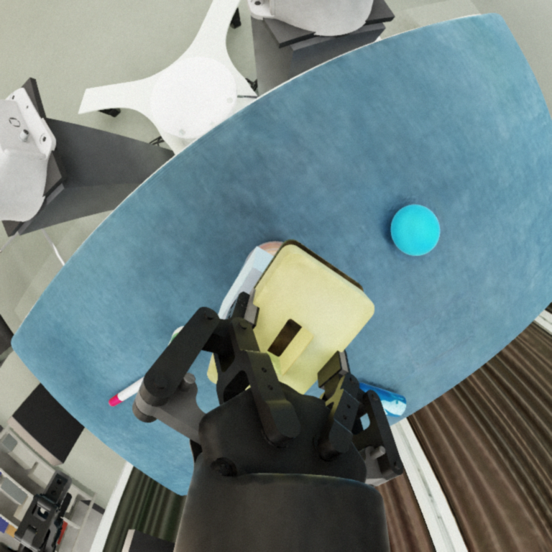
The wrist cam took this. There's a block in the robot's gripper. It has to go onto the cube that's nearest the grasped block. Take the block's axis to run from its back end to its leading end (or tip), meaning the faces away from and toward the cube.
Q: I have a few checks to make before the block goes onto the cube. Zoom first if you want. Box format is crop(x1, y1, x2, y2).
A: crop(130, 190, 410, 470)
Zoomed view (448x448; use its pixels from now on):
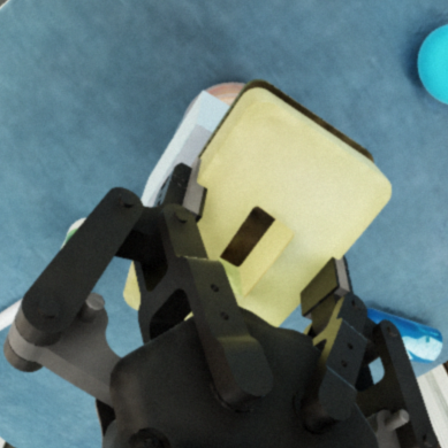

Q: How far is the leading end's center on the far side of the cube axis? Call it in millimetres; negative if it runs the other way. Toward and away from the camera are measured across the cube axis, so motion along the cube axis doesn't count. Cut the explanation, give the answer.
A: -10.1

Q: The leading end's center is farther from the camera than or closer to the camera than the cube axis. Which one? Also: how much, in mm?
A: closer, 10.1 mm

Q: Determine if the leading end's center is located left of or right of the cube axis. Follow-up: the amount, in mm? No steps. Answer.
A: right, 12.8 mm

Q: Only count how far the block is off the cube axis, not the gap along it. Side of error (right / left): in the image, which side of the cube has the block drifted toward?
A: Right

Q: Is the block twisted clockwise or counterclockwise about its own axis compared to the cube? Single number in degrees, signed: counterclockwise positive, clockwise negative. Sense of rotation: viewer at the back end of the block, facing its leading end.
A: -1

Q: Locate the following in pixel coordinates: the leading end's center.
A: [248, 211]

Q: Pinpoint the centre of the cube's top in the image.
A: [221, 214]

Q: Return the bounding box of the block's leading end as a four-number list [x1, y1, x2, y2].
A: [128, 71, 377, 316]

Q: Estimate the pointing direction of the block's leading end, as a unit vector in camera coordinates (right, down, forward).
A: [-0.03, -0.33, 0.94]

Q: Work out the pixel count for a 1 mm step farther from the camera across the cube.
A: 1.7

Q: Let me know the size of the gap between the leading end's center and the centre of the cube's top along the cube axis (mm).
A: 17.0 mm

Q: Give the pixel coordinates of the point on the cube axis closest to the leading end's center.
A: [221, 232]

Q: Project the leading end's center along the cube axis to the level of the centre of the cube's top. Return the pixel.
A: [246, 195]

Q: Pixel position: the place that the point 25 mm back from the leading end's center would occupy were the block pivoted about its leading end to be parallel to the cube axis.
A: [251, 241]
